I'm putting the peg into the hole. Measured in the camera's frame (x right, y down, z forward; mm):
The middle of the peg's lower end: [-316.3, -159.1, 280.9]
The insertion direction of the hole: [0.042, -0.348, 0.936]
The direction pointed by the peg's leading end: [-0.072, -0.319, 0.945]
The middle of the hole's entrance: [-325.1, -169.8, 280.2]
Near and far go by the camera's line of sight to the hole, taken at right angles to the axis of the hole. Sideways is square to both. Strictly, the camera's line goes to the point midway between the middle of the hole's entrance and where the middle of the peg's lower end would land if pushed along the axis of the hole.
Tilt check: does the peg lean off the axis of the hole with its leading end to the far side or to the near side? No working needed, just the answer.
far side
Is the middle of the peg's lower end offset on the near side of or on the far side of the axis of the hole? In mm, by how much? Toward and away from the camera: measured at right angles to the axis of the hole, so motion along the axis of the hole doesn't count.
10 mm to the near side
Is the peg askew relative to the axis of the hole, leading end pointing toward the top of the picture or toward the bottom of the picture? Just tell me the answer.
down
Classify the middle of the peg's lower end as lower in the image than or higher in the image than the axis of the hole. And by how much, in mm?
9 mm lower
